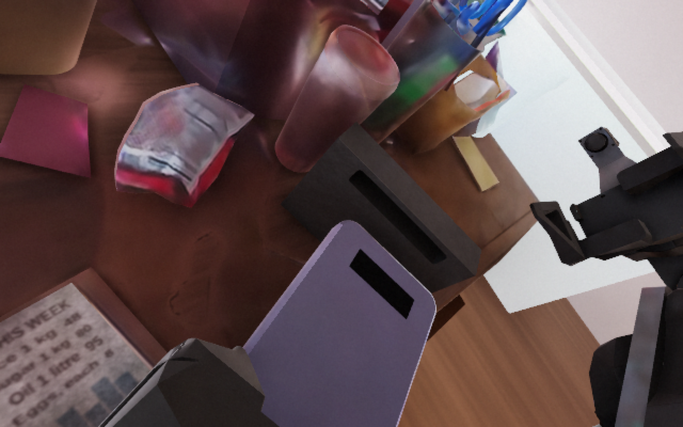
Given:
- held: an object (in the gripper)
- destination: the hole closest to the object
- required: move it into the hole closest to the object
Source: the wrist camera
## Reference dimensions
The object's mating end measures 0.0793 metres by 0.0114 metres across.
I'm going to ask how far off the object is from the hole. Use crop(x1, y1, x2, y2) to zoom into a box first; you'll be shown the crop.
crop(150, 47, 530, 427)
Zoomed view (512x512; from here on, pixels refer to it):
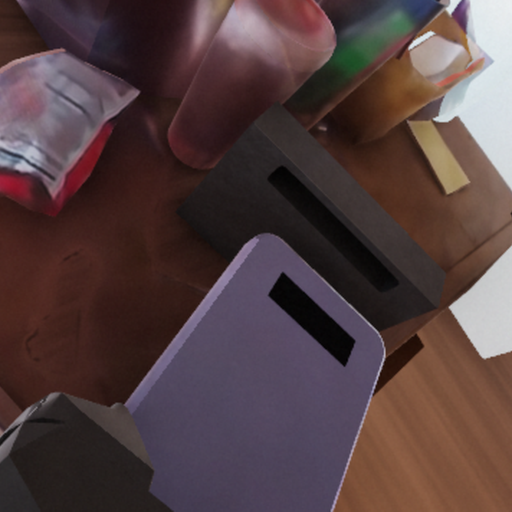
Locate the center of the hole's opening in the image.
[333, 231]
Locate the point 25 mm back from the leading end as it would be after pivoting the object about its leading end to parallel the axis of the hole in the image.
[302, 327]
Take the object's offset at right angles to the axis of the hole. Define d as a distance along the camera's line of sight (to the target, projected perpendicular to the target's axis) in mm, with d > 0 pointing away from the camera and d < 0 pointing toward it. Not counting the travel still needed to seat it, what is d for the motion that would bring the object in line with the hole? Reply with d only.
-8.9
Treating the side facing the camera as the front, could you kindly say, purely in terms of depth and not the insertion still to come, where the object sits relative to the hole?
Behind it
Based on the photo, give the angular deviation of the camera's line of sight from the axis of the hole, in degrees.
40
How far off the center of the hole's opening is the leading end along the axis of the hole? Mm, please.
27.7 mm
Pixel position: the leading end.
[323, 287]
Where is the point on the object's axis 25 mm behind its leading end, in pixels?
[301, 329]
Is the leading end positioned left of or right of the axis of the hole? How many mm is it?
8.0 mm right
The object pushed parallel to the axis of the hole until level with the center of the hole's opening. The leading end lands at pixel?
[342, 251]
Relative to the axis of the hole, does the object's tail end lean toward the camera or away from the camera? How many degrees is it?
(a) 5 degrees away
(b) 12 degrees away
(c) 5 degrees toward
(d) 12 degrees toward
a
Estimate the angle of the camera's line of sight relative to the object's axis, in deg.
52
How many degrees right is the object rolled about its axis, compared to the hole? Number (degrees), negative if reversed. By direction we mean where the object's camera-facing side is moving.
1
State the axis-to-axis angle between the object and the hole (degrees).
5
